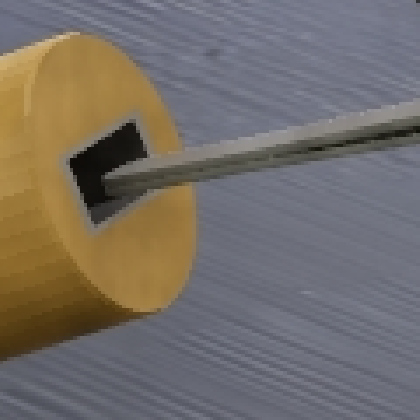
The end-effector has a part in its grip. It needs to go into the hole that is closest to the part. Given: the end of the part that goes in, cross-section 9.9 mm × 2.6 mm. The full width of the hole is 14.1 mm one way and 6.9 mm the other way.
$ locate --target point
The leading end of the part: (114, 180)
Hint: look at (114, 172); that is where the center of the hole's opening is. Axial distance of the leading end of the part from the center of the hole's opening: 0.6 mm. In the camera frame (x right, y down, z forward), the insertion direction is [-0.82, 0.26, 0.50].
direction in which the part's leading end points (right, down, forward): [-0.85, 0.15, 0.50]
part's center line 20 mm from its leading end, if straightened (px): (287, 124)
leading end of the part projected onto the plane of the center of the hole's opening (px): (109, 182)
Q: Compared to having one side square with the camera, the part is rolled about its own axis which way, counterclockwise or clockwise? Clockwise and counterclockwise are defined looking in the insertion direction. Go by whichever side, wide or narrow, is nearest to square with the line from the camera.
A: counterclockwise
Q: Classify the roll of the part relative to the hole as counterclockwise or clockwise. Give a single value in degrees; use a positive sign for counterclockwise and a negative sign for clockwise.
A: -2
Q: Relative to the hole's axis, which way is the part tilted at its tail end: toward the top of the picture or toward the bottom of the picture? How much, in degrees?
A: 6° down
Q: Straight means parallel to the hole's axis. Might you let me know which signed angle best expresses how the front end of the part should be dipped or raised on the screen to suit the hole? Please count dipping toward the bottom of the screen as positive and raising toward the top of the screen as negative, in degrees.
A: +6°
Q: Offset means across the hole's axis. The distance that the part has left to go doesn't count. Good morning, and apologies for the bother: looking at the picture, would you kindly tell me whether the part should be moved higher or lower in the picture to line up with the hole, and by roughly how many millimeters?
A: Higher, by 0.7 mm
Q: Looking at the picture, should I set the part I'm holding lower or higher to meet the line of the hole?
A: higher
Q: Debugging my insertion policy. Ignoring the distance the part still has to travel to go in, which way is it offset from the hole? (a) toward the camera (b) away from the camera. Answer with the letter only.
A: a
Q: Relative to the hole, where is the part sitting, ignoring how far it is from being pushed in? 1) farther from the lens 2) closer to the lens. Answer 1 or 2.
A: 2
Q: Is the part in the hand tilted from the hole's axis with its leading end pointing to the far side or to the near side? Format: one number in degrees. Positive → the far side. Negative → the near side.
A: 0
